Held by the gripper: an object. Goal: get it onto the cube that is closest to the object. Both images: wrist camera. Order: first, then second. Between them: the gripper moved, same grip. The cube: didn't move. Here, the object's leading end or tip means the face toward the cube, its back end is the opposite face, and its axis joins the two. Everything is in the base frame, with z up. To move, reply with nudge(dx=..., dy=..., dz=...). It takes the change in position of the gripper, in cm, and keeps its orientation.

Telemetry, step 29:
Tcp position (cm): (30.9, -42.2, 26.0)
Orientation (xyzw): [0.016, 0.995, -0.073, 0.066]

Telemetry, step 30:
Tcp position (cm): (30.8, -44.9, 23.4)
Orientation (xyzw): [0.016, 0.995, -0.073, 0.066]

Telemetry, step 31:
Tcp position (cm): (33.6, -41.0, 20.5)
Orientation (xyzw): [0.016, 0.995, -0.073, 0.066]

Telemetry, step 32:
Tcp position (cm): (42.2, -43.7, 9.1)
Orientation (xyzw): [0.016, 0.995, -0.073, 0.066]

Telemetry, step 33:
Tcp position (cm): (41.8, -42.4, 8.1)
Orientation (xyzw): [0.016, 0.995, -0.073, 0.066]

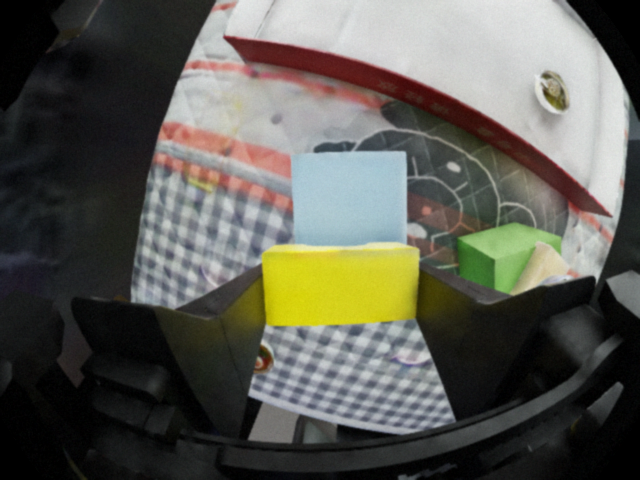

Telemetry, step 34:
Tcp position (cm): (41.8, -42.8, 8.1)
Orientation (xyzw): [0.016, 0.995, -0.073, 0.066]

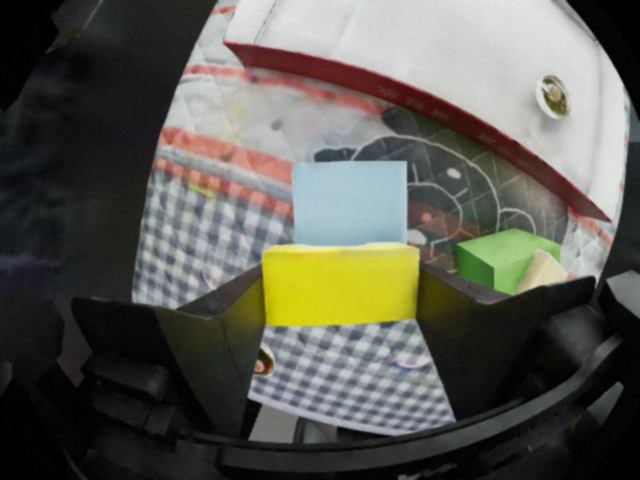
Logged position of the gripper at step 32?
(42.2, -43.7, 9.1)

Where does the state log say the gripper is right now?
(41.8, -42.8, 8.1)

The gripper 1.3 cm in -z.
nudge(dx=0.0, dy=0.0, dz=-1.3)
